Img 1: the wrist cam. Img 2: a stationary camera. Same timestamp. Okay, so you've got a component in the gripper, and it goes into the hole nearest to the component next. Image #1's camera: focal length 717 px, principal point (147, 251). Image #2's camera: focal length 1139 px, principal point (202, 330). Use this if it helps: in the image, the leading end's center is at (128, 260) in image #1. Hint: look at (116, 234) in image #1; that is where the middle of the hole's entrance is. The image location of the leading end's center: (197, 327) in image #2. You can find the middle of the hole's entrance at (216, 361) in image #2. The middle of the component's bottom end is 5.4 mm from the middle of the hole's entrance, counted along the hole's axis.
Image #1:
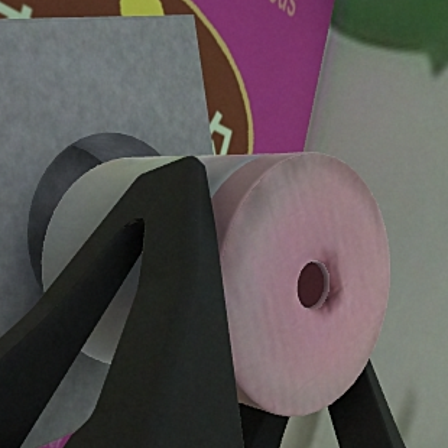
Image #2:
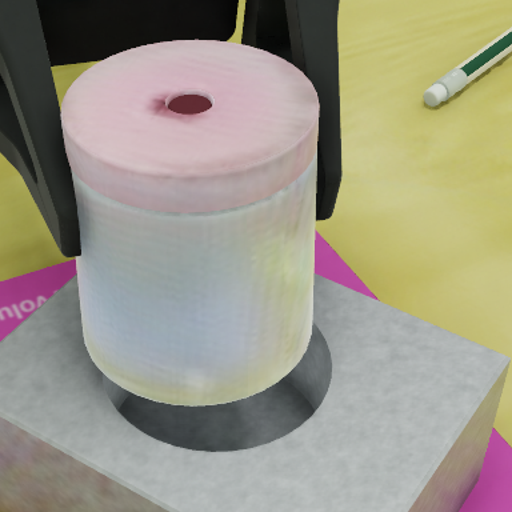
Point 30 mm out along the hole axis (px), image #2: (216, 256)
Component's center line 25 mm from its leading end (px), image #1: (199, 270)
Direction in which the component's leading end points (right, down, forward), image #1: [-0.61, -0.07, 0.79]

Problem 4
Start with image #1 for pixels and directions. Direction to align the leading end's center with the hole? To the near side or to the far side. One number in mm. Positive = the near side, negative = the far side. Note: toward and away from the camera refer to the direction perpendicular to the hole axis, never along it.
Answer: -0.3
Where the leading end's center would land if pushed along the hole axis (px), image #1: (115, 260)

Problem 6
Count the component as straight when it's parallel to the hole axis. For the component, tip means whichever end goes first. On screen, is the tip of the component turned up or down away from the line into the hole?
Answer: up

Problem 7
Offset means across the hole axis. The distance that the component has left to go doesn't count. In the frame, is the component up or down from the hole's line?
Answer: It's down from the line in the frame.

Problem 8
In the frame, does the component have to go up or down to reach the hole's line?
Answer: It has to go up in the frame.
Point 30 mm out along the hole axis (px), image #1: (201, 234)
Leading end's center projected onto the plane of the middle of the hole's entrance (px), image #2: (197, 345)
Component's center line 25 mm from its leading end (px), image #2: (194, 234)

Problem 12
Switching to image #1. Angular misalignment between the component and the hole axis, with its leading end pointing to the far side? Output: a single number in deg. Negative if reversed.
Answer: 1
